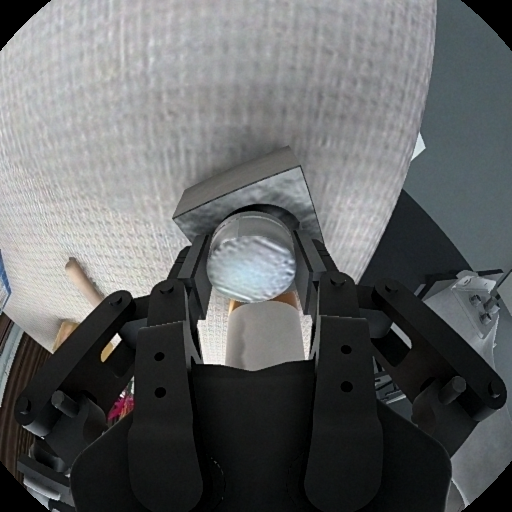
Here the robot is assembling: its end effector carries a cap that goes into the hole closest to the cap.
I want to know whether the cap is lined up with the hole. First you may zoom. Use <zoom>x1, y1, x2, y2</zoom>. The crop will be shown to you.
<zoom>140, 120, 350, 330</zoom>
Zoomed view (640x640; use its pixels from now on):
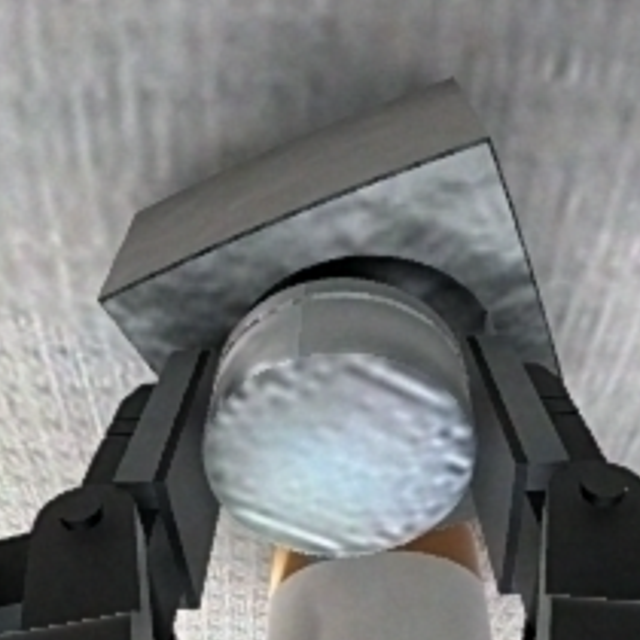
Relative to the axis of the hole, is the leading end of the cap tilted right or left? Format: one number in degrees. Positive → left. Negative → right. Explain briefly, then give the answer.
Leading end at [341, 390]
10 mm back along its center line: [342, 428]
If it were straight, that would be at [343, 434]
The difference has a component of 0.3 px left
At about 6.59 px/mm, that's 0.3 / 6.59 = 0.0 mm
Its rear end leans asin(0.0 / 10) = 0° that way
Answer: 0
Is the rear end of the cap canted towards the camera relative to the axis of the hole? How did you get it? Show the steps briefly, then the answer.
If it were straight, the cap would be seen about 42° from end-on
It's seen about 35° from end-on
Its rear end leans 42 - 35 = 7° towards the camera, so its leading end points away from the camera
Answer: yes
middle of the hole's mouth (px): [365, 371]
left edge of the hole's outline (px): [231, 380]
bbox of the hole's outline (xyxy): [230, 254, 498, 462]
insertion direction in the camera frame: [-0.04, -0.69, 0.72]
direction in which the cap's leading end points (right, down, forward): [-0.03, -0.61, 0.79]
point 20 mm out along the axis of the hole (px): [372, 459]
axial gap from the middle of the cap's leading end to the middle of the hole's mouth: 4.9 mm
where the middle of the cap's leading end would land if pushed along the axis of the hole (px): [340, 370]
